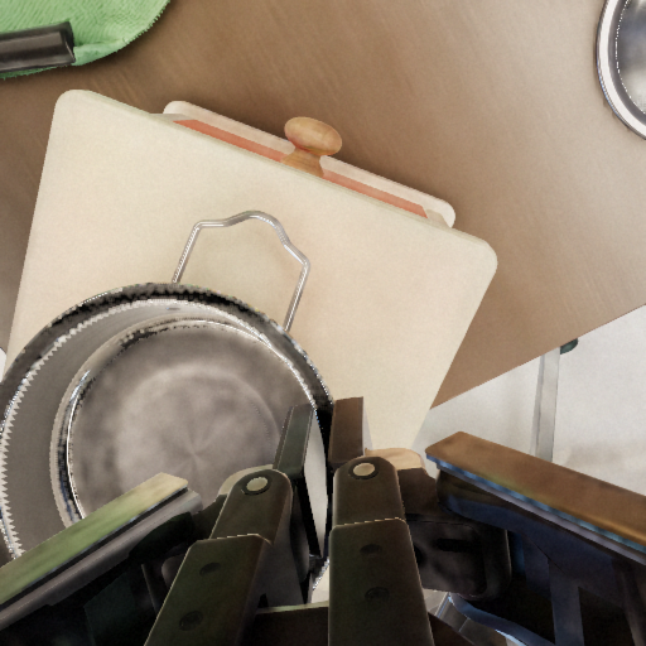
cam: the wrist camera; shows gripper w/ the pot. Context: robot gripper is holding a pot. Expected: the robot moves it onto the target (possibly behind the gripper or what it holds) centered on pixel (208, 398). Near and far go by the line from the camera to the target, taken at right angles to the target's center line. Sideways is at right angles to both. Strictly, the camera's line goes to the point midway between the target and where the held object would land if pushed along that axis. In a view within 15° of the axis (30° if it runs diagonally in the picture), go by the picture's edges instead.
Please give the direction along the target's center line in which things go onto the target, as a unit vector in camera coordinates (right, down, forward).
[0.09, -0.33, 0.94]

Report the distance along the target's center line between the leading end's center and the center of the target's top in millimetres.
32.2 mm

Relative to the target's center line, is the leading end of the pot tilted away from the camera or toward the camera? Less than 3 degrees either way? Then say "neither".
Away

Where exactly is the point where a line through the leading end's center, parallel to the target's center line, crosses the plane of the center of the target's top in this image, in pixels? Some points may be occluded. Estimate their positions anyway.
[220, 406]

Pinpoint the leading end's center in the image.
[194, 454]

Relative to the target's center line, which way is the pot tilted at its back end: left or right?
Left

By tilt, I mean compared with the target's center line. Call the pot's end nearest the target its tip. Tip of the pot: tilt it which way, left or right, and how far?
12° to the left

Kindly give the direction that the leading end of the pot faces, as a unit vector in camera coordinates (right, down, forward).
[0.10, 0.06, 0.99]

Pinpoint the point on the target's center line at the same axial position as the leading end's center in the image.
[179, 445]

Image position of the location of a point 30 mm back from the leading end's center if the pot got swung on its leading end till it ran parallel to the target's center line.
[160, 515]
